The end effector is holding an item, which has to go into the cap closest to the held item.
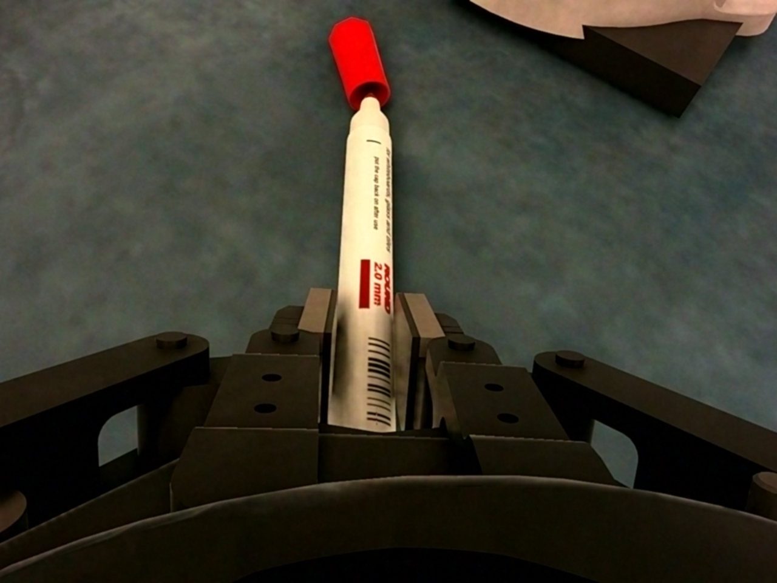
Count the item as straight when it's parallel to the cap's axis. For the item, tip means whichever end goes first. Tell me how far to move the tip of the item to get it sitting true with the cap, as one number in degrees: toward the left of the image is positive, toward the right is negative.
11°

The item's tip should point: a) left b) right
a

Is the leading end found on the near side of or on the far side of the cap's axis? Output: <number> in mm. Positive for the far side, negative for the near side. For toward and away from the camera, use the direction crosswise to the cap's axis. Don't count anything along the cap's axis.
-2.3

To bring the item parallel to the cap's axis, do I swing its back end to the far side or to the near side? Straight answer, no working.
far side

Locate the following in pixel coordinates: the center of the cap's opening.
(369, 96)

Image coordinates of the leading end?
(370, 94)

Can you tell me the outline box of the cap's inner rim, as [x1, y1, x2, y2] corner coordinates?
[351, 81, 387, 110]

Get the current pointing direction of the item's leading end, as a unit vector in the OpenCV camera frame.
[0.00, -0.80, 0.61]

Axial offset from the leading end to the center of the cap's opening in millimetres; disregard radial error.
1.5 mm

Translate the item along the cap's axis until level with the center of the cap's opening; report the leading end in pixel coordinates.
(369, 91)

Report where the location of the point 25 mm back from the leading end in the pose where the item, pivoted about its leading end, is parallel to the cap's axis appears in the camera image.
(386, 148)
